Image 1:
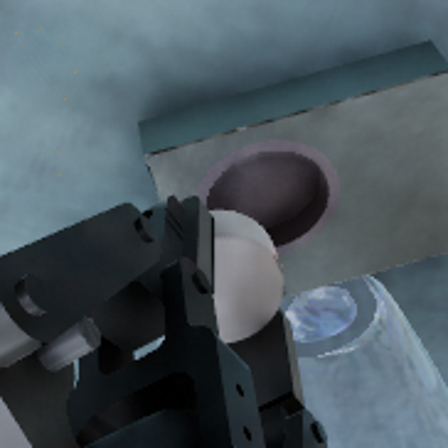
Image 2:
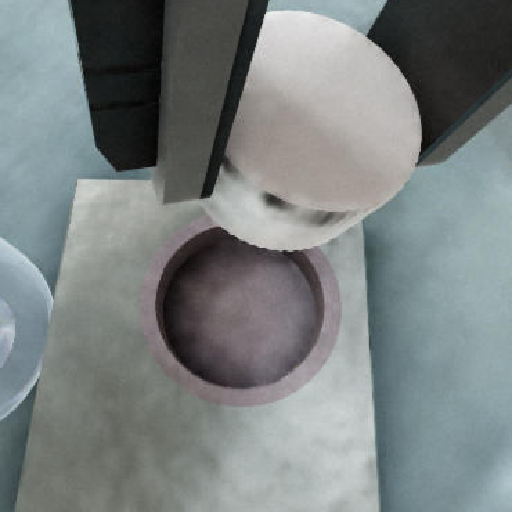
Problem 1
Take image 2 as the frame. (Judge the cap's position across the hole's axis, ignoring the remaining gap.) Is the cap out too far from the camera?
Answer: Yes
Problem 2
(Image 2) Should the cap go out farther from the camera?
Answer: No
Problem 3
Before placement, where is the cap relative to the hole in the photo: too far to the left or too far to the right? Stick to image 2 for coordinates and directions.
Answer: It's too far to the right.
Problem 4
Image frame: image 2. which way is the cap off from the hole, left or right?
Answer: right
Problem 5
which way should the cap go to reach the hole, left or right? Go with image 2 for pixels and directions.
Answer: left
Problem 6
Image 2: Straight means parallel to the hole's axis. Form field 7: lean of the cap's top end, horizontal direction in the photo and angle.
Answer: Right, 15°
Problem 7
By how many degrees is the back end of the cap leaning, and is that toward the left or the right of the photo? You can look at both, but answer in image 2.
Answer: 15°, toward the right.
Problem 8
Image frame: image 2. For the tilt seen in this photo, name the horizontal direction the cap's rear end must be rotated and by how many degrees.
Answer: Left, 15°
